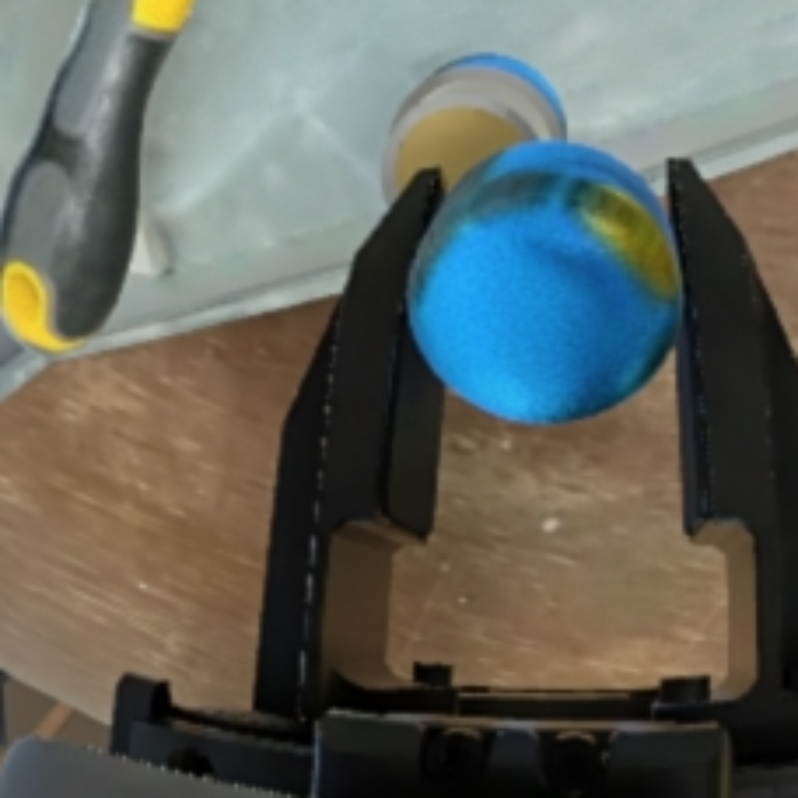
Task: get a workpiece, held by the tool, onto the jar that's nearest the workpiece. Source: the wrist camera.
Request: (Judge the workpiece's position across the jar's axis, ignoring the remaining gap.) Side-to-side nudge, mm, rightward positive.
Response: -15 mm
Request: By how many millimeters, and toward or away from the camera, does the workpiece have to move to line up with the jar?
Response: 2 mm toward the camera.
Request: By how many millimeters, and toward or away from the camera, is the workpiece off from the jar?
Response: 2 mm away from the camera.
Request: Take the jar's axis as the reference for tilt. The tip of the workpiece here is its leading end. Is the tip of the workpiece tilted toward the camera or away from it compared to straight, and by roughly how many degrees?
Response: Toward the camera, 4°
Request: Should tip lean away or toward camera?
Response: away
